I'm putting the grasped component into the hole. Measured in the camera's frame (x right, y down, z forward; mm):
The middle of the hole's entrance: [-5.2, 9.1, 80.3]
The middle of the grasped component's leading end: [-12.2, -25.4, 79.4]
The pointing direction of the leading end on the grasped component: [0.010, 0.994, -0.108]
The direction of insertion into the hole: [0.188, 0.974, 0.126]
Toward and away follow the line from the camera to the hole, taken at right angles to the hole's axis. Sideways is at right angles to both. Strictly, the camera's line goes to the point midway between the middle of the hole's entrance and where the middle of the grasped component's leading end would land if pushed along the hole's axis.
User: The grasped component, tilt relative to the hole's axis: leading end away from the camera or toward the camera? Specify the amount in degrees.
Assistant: 13° toward

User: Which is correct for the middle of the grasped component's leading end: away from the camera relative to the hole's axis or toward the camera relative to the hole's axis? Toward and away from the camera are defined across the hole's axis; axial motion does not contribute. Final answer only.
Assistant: Away

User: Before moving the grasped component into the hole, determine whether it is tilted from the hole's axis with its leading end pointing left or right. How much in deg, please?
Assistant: 11° left
